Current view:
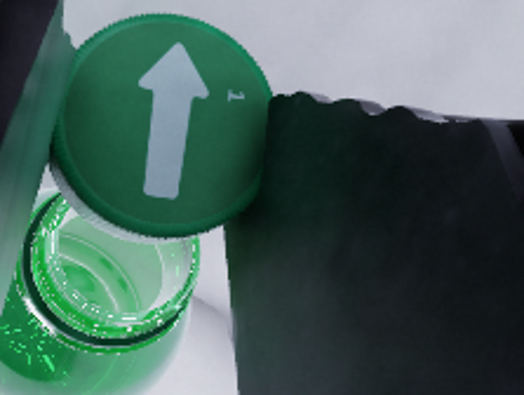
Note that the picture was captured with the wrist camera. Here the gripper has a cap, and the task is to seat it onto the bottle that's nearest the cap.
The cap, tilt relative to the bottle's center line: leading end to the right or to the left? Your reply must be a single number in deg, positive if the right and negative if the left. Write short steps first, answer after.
Leading end at (151, 138)
10 mm back along its center line: (165, 124)
If it were straight, that would be at (171, 109)
The difference has a component of 5.0 px to the left
At about 7.64 px/mm, that's 5.0 / 7.64 = 0.7 mm
Its rear end leans asin(0.7 / 10) = 4° that way, so its leading end points to the right
Final answer: +4

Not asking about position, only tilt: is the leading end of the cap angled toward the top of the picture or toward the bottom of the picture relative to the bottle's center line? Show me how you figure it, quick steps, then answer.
Leading end at (151, 138)
10 mm back along its center line: (165, 124)
If it were straight, that would be at (171, 109)
The difference has a component of 14.5 px toward the bottom of the picture
At about 7.09 px/mm, that's 14.5 / 7.09 = 2.0 mm
Its rear end leans asin(2.0 / 10) = 12° that way, so its leading end points toward the top of the picture
Final answer: Up

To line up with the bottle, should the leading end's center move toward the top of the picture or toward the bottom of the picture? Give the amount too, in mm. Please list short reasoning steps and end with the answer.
Leading end at (151, 138), bottle at (126, 247)
Gap along the axis ≈ 18.8 mm
Pushed straight on, it lands at (122, 179)
Its miss has a component of 66.9 px toward the top of the picture
Scale that way ≈ 5.83 px/mm
Offset = 66.9 / 5.83 = 11.5 mm
Final answer: 11.5 mm down
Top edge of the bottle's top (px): (127, 174)
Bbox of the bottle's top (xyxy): [47, 175, 201, 322]
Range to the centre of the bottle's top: 11.1 cm
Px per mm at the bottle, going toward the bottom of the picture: 6.0
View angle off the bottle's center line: 18°
